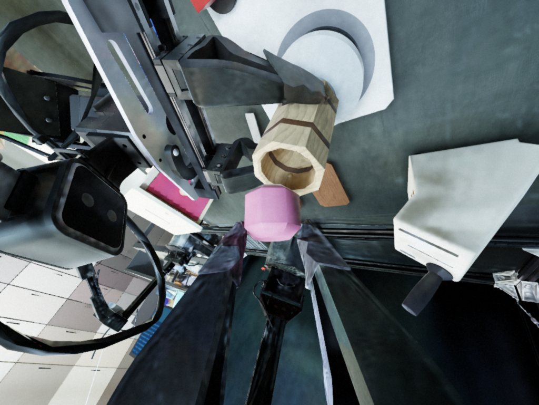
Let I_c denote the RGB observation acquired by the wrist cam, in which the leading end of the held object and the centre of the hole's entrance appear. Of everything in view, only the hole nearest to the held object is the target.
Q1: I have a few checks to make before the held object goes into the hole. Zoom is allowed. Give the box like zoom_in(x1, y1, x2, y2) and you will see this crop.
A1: zoom_in(180, 70, 380, 270)
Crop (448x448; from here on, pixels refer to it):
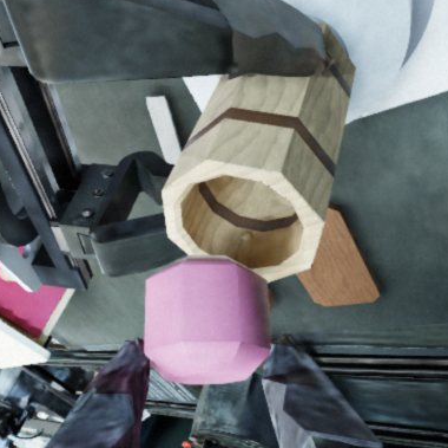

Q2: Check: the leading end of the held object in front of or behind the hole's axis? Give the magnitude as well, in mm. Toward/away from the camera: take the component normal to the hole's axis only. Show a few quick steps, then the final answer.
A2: Leading end at (204, 272), hole at (238, 230)
Gap along the axis ≈ 18.4 mm
Pushed straight in, it lands at (225, 218)
Its miss has a component of 7.0 px toward the viewer
Scale that way ≈ 2.6 px/mm
Offset = 7.0 / 2.6 = 2.7 mm
Answer: In front, 2.7 mm

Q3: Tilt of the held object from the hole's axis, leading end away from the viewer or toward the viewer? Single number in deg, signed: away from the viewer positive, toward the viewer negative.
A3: -10

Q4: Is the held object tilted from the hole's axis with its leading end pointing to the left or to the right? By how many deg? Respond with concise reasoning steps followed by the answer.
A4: Leading end at (204, 272)
20 mm back along its center line: (207, 354)
If it were straight, that would be at (177, 343)
The difference has a component of 32.0 px to the right
At about 4.6 px/mm, that's 32.0 / 4.6 = 7.0 mm
Its back end leans asin(7.0 / 20) = 20° that way, so its leading end points to the left
Answer: Left, 20°
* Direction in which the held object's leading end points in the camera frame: [-0.02, -0.93, 0.36]
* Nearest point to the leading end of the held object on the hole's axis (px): (219, 284)
